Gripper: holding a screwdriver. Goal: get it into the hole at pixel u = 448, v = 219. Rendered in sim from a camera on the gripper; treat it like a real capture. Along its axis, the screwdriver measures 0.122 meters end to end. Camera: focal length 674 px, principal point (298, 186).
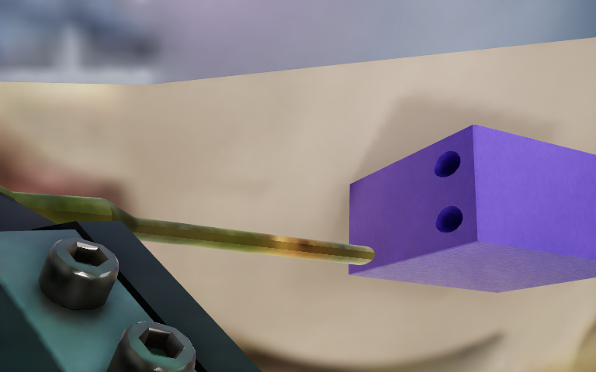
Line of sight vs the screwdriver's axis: 46.2°
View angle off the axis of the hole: 52.4°

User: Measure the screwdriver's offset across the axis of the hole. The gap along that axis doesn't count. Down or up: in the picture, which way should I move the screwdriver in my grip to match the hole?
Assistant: up
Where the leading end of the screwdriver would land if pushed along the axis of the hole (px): (455, 268)
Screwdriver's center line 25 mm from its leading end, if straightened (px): (237, 238)
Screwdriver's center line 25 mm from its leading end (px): (252, 241)

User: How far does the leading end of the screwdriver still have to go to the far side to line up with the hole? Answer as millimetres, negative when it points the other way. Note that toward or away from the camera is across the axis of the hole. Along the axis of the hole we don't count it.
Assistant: 4.2
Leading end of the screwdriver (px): (363, 255)

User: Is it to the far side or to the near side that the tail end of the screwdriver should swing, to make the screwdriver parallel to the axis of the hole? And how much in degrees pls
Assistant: 12.7° to the far side
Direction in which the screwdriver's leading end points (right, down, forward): [0.78, 0.16, 0.61]
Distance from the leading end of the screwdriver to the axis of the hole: 10.4 mm
